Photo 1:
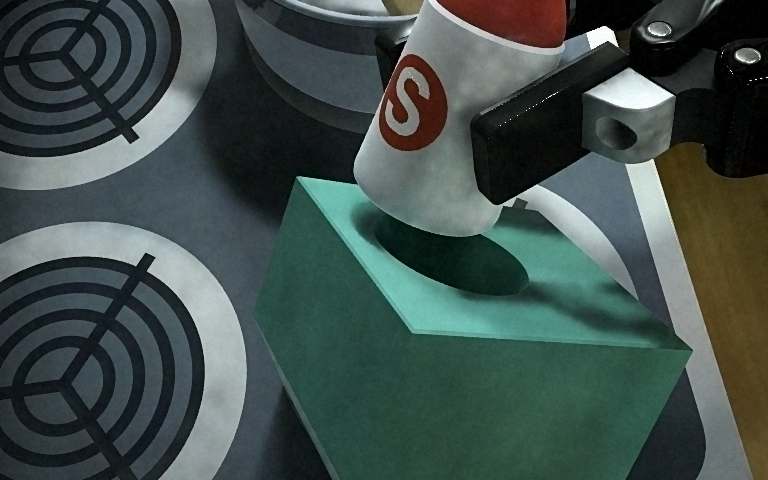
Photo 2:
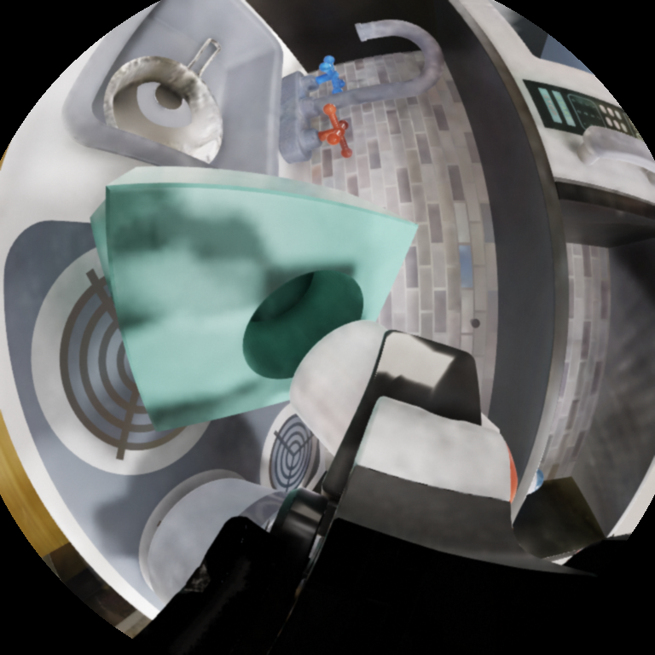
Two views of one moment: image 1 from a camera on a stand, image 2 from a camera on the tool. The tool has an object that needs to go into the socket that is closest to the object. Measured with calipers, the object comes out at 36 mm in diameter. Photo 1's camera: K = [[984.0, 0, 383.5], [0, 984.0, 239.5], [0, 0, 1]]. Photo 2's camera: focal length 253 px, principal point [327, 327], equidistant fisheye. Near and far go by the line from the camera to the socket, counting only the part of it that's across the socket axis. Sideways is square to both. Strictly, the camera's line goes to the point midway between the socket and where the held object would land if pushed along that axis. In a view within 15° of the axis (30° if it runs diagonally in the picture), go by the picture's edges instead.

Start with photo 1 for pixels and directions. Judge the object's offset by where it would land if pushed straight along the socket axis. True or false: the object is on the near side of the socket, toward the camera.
False
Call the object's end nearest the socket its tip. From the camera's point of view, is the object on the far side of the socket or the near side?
The far side
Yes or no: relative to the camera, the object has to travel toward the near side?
Yes
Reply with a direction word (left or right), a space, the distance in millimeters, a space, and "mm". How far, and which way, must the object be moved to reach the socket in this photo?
right 10.8 mm
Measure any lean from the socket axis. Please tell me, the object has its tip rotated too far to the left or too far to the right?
Too far to the left.
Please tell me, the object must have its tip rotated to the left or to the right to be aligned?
To the right.
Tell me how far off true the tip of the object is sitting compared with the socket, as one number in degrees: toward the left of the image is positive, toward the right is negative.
2°
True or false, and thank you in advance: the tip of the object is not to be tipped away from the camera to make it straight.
True
